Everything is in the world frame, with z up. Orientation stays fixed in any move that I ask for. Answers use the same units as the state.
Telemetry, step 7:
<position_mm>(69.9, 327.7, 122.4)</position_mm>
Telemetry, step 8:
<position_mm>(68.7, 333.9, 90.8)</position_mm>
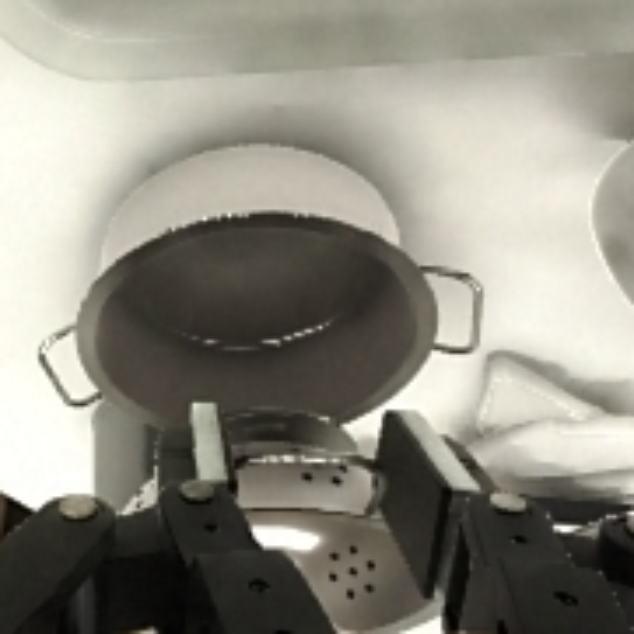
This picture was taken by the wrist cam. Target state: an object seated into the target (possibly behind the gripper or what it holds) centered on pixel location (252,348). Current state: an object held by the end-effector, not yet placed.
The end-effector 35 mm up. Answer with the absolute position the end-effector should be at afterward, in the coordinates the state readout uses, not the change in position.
(68.7, 333.9, 125.8)

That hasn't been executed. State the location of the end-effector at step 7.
(69.9, 327.7, 122.4)
